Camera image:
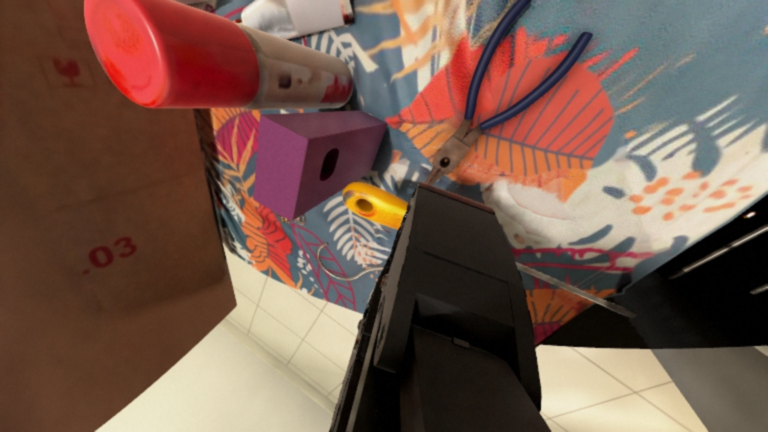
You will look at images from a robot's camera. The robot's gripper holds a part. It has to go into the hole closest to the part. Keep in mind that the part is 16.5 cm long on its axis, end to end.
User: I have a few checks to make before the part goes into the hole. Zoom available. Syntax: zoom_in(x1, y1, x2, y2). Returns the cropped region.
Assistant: zoom_in(290, 130, 430, 270)
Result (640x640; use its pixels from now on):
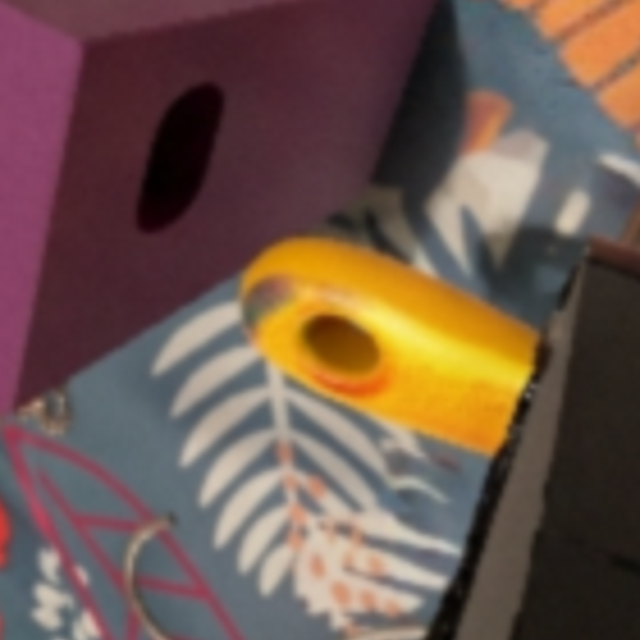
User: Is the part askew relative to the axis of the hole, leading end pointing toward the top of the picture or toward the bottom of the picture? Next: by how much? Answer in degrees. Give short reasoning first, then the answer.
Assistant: Leading end at [244, 277]
30 mm back along its center line: [457, 370]
If it were straight, that would be at [448, 387]
The difference has a component of 19.8 px toward the top of the picture
At about 7.99 px/mm, that's 19.8 / 7.99 = 2.5 mm
Its tail end leans asin(2.5 / 30) = 5° that way, so its leading end points toward the bottom of the picture
=> down, 5°
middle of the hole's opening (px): [180, 159]
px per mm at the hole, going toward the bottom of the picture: 7.9
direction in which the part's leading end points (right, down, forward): [-0.91, -0.40, 0.12]
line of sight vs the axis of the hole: 66°
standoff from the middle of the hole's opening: 13.3 mm
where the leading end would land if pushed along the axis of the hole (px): [157, 229]
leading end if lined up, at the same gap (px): [270, 207]
